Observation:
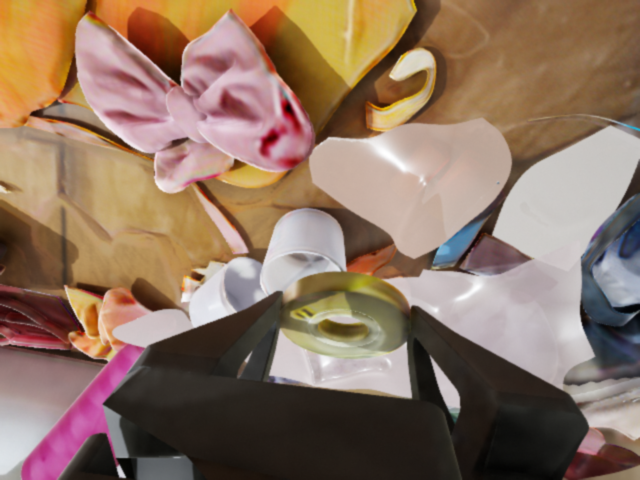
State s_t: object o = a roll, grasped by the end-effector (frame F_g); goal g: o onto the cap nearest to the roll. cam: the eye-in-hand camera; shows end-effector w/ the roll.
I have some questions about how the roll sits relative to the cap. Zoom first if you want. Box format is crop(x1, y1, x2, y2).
crop(170, 150, 480, 460)
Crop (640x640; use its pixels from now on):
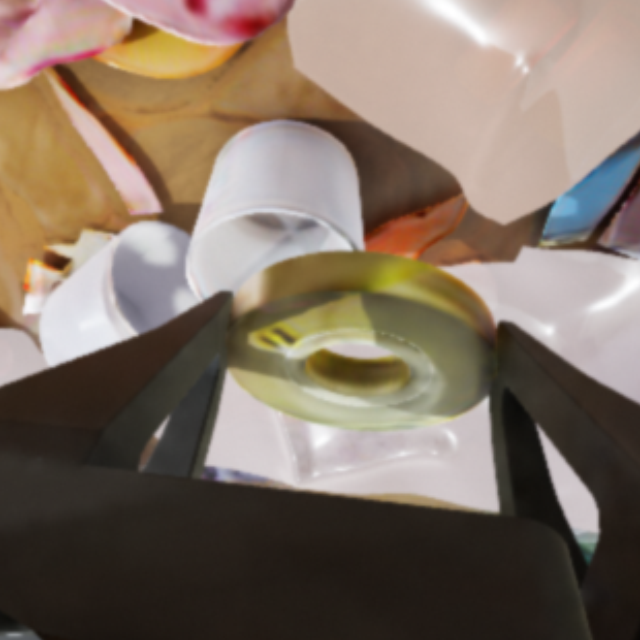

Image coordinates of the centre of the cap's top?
(275, 276)

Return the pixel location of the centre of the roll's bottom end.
(360, 331)

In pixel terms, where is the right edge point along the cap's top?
(367, 280)

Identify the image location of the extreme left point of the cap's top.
(184, 271)

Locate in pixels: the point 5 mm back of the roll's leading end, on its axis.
(359, 351)

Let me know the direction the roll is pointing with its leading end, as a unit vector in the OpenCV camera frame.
[0.11, -0.73, 0.68]

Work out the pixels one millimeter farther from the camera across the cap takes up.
2.9

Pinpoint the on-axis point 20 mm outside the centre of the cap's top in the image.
(268, 343)

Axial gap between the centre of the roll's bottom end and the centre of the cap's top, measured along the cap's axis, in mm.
17.7 mm

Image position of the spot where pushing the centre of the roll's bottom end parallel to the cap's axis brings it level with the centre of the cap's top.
(359, 272)

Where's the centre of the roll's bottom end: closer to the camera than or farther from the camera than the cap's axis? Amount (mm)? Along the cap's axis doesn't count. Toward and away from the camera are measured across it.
2.8 mm closer

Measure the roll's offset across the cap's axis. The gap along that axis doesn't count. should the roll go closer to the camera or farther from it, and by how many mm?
farther from the camera, 2.8 mm

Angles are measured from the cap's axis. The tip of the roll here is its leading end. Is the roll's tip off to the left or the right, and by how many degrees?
The right, 3.5°

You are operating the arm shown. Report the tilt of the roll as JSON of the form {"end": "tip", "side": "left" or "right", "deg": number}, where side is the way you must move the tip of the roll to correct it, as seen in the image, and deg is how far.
{"end": "tip", "side": "left", "deg": 3.5}

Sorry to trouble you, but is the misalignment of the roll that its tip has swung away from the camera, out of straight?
No

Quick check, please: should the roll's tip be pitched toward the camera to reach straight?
No

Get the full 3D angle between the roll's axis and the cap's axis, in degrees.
7.8
